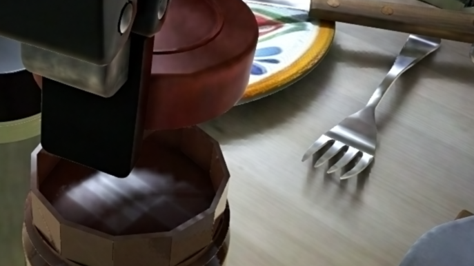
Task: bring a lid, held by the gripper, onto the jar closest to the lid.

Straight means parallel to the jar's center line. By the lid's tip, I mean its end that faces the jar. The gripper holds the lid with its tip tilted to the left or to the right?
The tip is tilted to the left.
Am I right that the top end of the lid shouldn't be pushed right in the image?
Yes
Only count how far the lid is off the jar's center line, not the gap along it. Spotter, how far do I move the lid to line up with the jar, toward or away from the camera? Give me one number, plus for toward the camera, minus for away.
+19 mm
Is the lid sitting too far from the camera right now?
Yes
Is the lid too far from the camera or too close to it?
Too far from the camera, by 19 mm.
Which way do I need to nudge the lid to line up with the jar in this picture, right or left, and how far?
Left, 2 mm
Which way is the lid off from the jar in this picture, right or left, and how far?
Right, 2 mm
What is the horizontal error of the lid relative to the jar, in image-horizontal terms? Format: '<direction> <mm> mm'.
right 2 mm
